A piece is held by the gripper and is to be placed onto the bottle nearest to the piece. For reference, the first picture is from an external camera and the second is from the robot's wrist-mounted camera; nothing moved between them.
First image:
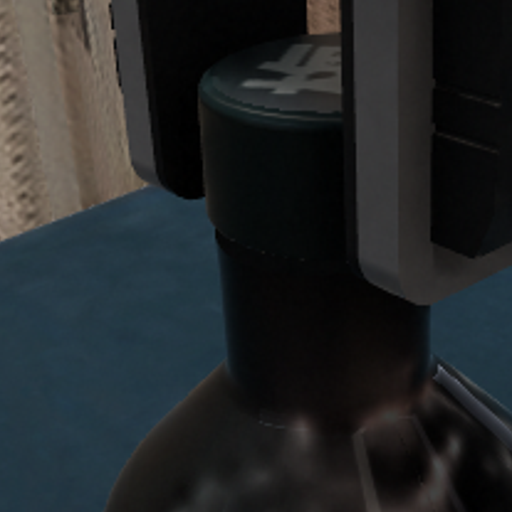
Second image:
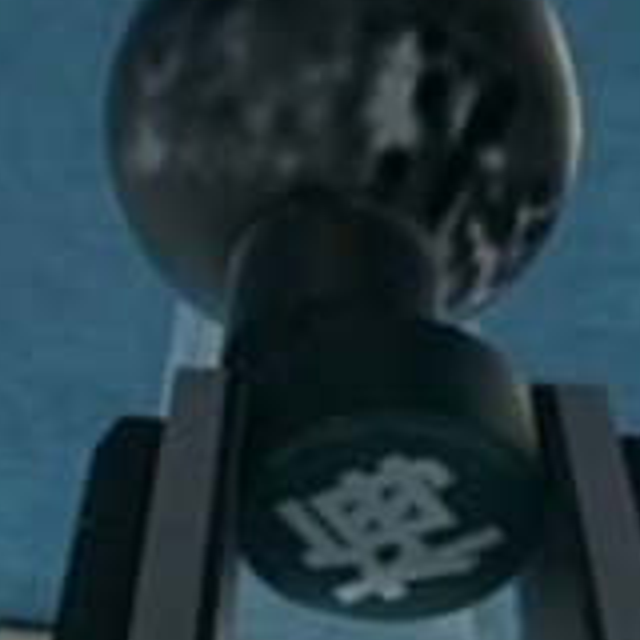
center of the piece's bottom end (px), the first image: [344, 201]
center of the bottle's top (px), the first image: [320, 225]
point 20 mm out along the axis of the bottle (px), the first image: [311, 57]
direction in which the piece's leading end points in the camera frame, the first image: [0.09, 0.90, 0.42]
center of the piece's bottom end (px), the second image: [385, 426]
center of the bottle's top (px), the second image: [334, 383]
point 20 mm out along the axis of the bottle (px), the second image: [332, 526]
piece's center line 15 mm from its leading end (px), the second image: [389, 533]
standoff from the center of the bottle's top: 5.0 mm
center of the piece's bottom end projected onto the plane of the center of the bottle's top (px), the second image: [384, 394]
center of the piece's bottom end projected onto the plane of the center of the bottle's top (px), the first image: [346, 242]
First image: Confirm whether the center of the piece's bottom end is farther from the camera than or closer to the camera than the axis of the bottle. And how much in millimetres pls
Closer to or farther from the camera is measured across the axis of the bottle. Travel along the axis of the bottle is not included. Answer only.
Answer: closer, 4.7 mm
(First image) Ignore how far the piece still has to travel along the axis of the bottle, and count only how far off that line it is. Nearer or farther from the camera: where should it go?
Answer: farther
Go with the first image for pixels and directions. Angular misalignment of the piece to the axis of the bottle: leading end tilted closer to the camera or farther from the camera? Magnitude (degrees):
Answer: closer, 1 deg
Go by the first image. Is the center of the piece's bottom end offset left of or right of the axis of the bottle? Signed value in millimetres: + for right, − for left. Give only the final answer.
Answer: 2.7
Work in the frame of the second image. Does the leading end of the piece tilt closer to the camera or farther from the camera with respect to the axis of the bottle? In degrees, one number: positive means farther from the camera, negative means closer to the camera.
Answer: 2
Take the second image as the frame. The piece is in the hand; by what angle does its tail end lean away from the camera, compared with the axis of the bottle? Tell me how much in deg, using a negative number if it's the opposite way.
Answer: -2
